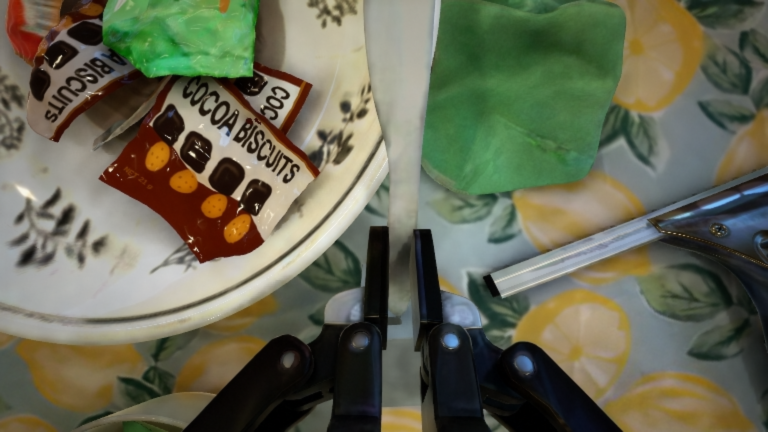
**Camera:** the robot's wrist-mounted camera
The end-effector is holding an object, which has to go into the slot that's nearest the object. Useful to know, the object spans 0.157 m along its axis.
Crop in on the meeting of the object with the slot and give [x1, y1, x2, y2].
[360, 240, 460, 340]
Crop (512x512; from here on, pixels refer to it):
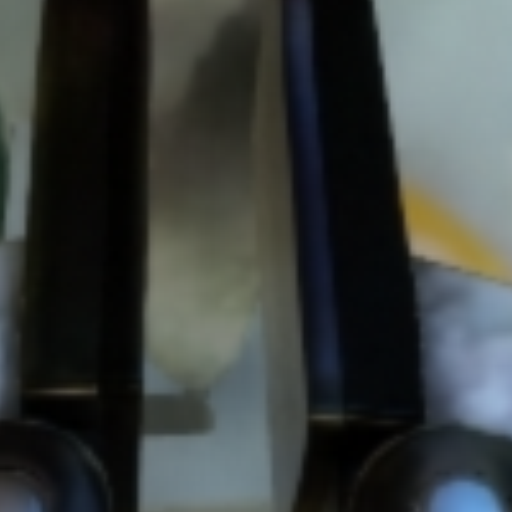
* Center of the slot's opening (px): [130, 416]
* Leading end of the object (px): [196, 384]
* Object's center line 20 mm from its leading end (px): [199, 252]
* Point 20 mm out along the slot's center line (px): [110, 253]
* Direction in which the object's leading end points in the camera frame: [0.02, 0.74, 0.67]

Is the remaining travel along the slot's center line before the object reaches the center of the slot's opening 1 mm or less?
Yes
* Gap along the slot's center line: 0 mm
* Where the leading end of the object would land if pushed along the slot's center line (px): [196, 387]
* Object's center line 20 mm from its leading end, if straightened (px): [181, 222]
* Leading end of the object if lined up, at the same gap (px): [130, 414]

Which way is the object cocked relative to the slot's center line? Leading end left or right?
Left

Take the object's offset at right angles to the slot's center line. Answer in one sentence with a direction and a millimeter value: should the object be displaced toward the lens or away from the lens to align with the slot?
It should be displaced 3 mm toward the lens.

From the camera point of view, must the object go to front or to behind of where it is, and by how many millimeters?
To front, 3 mm

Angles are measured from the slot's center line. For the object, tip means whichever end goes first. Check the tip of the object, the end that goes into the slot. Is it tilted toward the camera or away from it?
Away from it

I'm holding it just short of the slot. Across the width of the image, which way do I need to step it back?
To the left.

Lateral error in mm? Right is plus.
6 mm
